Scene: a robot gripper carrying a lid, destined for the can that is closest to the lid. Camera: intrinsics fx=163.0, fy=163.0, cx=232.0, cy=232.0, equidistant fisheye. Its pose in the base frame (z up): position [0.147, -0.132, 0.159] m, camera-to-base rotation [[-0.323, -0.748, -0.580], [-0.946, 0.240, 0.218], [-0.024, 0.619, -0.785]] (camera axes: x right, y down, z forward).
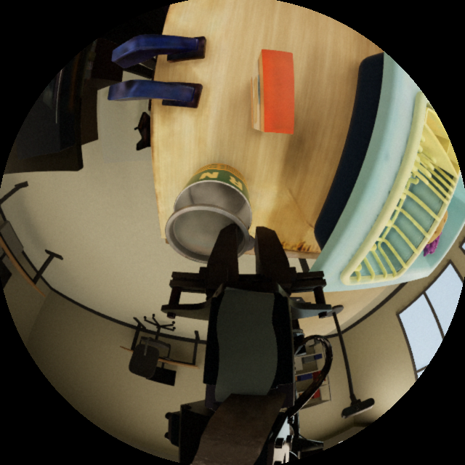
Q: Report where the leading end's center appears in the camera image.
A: (207, 232)
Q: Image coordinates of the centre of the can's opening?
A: (211, 218)
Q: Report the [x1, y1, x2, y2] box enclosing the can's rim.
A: [175, 181, 250, 246]
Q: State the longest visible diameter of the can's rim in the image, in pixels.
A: 76
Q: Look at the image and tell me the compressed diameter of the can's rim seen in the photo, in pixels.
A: 63
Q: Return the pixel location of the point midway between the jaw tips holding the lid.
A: (246, 233)
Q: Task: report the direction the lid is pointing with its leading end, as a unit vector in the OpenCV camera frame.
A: [0.03, -0.72, 0.69]
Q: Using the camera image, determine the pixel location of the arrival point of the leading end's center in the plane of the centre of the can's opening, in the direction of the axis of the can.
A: (208, 227)
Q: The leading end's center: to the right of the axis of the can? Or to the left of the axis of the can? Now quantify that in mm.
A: 0.6 mm left
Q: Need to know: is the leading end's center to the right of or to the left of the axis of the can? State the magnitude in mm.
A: 0.6 mm left
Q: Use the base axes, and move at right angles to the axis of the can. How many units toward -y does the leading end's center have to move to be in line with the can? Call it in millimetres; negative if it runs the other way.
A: 6.4
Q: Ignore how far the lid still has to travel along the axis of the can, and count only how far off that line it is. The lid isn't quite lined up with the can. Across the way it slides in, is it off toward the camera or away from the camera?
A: away
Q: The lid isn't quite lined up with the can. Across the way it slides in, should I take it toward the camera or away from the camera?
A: toward
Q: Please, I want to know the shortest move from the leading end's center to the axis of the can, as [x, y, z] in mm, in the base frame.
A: [8.3, -6.4, 0.0]
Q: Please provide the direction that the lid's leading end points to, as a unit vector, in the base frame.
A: [0.13, -0.05, -0.99]
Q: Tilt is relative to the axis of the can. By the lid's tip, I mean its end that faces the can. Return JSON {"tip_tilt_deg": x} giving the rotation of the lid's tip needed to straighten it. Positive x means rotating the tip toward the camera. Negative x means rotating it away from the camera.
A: {"tip_tilt_deg": -8}
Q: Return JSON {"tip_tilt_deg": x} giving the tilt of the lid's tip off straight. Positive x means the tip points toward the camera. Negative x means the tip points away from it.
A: {"tip_tilt_deg": 8}
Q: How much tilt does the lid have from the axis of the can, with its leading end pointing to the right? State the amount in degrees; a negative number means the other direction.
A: -2
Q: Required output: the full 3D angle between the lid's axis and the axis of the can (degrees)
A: 8
